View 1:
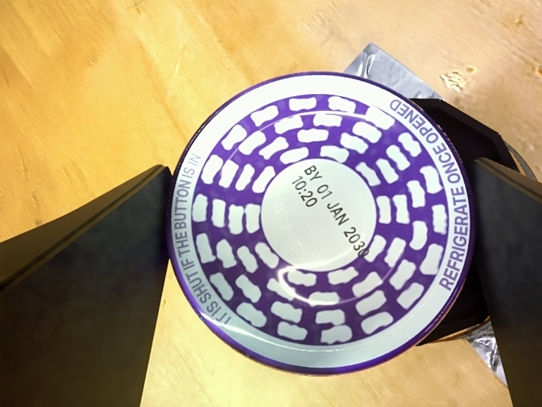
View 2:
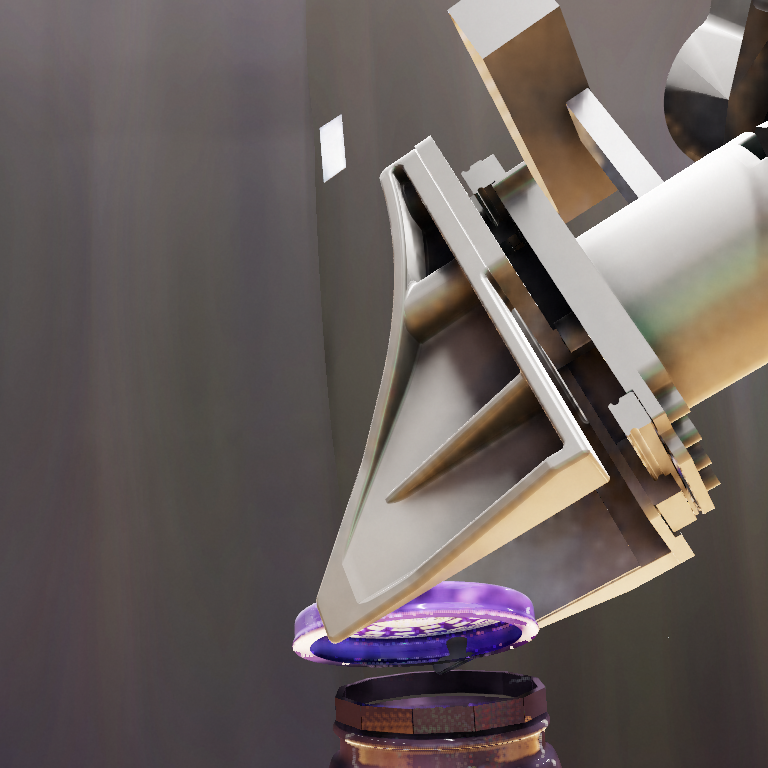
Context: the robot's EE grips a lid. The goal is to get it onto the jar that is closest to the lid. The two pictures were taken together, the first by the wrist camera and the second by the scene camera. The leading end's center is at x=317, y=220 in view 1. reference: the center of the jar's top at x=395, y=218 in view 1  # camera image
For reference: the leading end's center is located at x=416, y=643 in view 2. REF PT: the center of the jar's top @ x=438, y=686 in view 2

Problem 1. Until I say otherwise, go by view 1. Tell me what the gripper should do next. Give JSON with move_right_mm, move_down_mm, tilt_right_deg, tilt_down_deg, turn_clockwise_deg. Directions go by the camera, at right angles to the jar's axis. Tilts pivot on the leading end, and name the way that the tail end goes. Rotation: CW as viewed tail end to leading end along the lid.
{"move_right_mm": 15.7, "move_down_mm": -0.7, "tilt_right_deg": -16, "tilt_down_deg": 9, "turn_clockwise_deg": 0}
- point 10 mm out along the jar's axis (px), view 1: x=390, y=216
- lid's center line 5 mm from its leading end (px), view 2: x=414, y=624
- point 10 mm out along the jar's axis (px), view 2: x=436, y=650
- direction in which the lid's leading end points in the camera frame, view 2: [0.06, 0.88, -0.46]
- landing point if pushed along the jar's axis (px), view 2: x=418, y=697
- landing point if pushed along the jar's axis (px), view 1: x=331, y=221
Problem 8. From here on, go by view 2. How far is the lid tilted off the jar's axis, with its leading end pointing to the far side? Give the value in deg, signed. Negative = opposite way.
-19
